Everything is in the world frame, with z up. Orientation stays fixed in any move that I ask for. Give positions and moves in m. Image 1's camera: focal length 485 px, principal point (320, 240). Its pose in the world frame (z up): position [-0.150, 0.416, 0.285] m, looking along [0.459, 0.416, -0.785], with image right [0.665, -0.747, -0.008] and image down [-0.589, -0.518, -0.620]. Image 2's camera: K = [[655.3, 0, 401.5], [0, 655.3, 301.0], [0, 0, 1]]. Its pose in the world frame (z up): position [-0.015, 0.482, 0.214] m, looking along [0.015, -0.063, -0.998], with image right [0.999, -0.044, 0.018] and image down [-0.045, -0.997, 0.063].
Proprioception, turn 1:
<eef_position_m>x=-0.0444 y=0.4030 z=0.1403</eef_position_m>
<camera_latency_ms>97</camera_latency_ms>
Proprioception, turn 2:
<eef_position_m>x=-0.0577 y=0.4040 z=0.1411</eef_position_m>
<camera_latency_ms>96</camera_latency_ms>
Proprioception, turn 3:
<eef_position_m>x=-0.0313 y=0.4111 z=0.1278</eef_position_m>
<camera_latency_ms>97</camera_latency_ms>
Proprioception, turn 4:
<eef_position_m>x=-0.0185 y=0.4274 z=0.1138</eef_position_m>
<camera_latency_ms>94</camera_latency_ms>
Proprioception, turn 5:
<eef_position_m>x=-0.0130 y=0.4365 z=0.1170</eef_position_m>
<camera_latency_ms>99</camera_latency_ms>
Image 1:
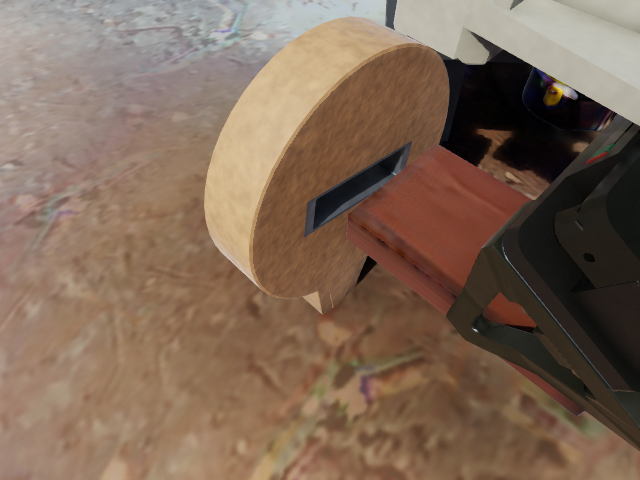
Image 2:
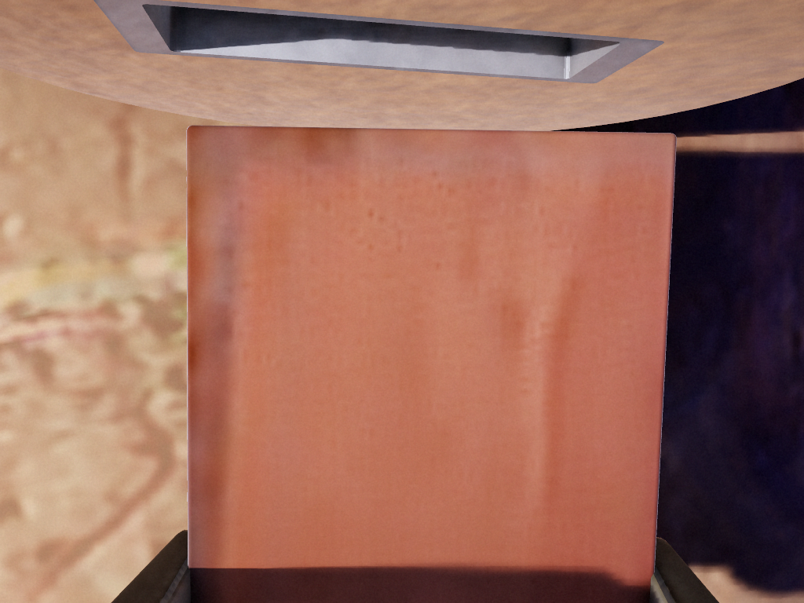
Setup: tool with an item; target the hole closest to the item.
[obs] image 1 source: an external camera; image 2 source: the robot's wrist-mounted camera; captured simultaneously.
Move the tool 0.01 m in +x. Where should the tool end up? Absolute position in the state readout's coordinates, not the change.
x=-0.0030 y=0.4365 z=0.1170
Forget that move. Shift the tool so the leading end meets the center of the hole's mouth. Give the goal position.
x=-0.0182 y=0.4505 z=0.1135
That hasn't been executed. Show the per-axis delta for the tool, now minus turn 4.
x=0.0055 y=0.0091 z=0.0032
